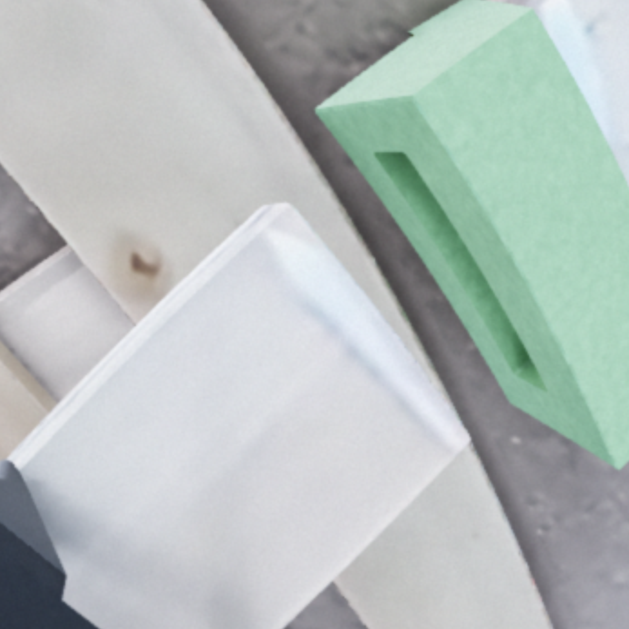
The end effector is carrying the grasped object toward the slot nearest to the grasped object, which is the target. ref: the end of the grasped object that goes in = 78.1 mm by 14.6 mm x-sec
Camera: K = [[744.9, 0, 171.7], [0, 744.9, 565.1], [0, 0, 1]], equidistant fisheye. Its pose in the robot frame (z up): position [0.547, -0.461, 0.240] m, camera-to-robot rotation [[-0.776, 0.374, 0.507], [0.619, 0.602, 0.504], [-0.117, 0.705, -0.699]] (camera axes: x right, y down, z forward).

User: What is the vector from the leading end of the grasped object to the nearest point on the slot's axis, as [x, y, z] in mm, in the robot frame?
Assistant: [4.5, 12.6, -11.8]
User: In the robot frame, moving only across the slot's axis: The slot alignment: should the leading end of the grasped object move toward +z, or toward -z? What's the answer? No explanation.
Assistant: -z
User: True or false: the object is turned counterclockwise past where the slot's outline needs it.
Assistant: True
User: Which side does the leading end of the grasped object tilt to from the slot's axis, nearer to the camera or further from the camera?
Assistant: Further
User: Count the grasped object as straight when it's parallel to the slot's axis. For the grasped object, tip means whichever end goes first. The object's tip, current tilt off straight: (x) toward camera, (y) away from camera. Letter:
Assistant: y
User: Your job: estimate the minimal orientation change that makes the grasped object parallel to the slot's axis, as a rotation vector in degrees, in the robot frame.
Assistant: [0, 7, -1]
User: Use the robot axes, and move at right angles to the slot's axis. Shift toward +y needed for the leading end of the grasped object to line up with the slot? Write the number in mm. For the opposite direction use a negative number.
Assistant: 12.6
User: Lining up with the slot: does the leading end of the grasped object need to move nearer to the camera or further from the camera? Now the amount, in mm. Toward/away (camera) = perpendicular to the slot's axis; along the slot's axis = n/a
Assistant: Further, 17.1 mm
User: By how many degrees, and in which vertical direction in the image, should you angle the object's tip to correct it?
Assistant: 4.0° down
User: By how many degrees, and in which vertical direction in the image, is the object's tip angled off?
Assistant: 4.0° up
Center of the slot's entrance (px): [469, 275]
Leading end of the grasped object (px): [380, 324]
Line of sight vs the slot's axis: 70.4°
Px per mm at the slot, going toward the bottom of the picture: 3.7
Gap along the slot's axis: 32.0 mm
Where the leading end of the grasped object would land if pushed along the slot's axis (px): [472, 245]
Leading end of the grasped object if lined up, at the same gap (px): [384, 348]
